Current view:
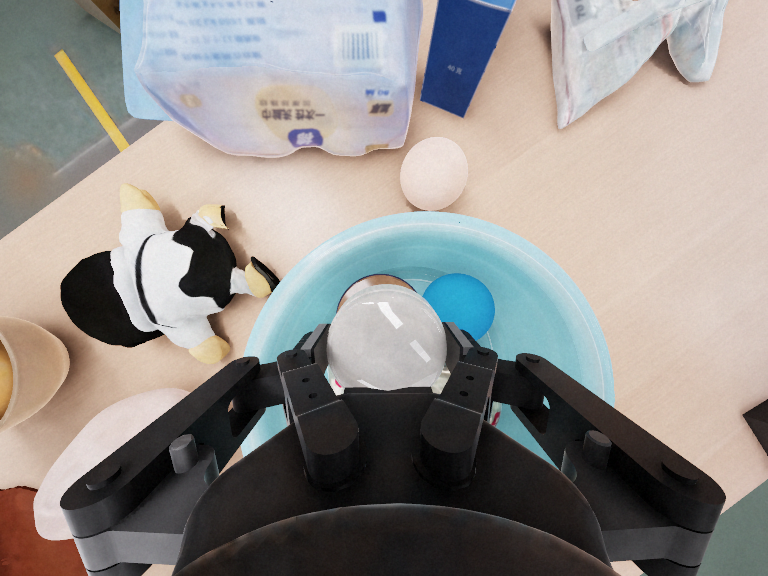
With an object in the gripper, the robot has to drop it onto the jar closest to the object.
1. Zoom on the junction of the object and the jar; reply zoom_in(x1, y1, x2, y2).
zoom_in(300, 250, 480, 430)
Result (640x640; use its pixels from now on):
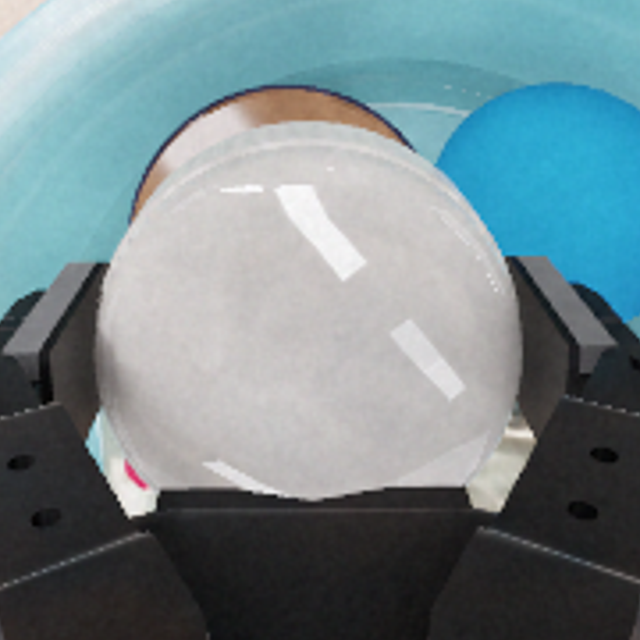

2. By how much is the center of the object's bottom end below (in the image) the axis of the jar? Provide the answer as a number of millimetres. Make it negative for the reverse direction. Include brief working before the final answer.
Leading end at [306, 309], jar at [285, 251]
Gap along the axis ≈ 12.7 mm
Pushed straight on, it lands at [306, 297]
Its miss has a component of 46.1 px toward the bottom of the picture
Scale that way ≈ 5.08 px/mm
Offset = 46.1 / 5.08 = 9.1 mm
=> 9.1

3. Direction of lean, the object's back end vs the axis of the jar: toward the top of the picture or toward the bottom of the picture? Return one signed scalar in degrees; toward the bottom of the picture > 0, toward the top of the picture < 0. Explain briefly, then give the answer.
Leading end at [306, 309]
20 mm back along its center line: [308, 360]
If it were straight, that would be at [308, 332]
The difference has a component of 29.1 px toward the bottom of the picture
At about 6.34 px/mm, that's 29.1 / 6.34 = 4.6 mm
Its back end leans asin(4.6 / 20) = 13° that way, so its leading end points toward the top of the picture
=> 13

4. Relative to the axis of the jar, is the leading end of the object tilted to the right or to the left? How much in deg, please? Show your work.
Leading end at [306, 309]
20 mm back along its center line: [308, 360]
If it were straight, that would be at [308, 332]
The difference has a component of 0.4 px to the right
At about 6.3 px/mm, that's 0.4 / 6.3 = 0.1 mm
Its back end leans asin(0.1 / 20) = 0° that way
=> 0°
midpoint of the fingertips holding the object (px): [307, 308]
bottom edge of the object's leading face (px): [306, 480]
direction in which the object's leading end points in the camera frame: [0.00, -0.21, 0.98]
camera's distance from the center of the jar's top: 16.7 cm
